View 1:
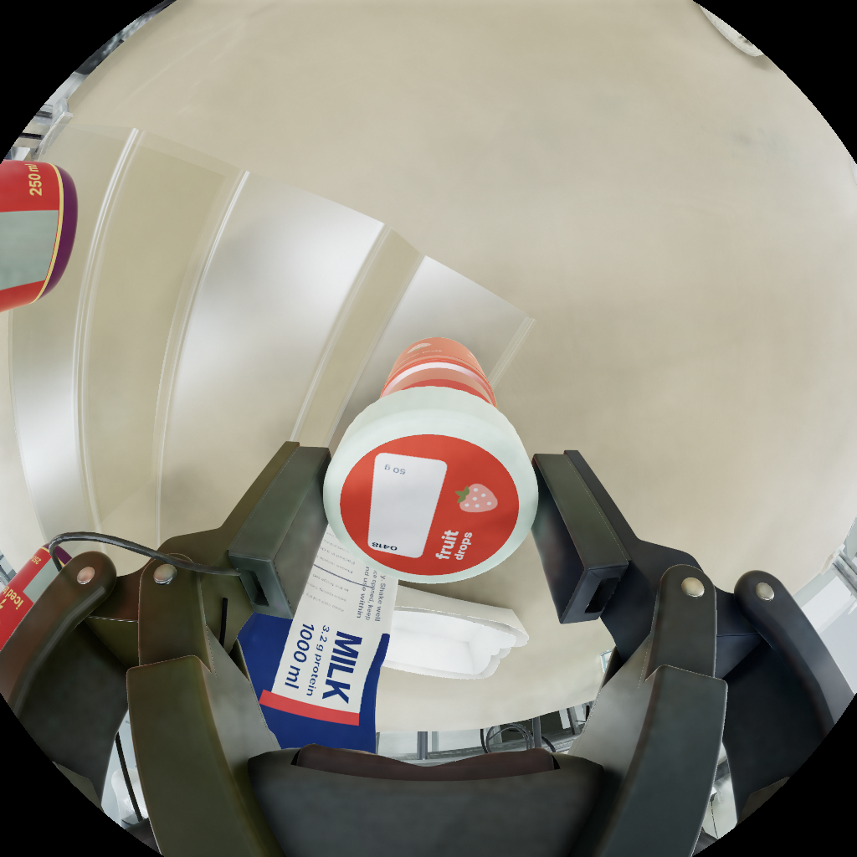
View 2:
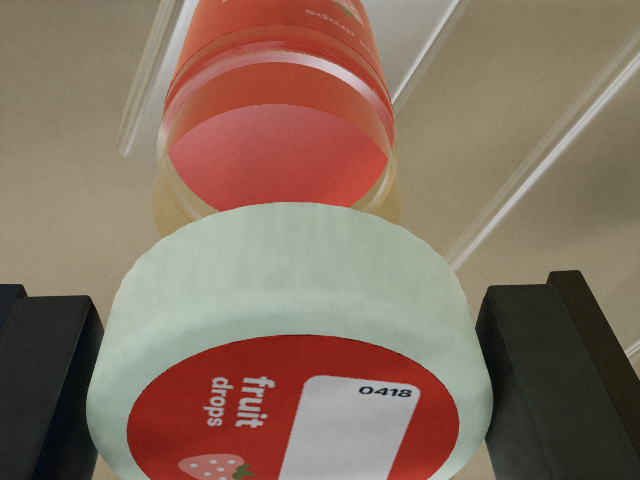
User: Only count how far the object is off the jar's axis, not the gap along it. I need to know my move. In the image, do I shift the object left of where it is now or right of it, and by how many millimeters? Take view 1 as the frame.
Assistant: Right of it, 2.6 mm

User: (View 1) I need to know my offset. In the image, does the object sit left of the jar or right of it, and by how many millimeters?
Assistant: Left of it, 2.6 mm

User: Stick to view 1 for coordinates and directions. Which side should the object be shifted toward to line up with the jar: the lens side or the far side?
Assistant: the far side

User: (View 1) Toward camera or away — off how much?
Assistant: 2.7 mm toward the camera.

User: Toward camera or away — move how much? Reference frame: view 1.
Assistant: 2.7 mm away from the camera.
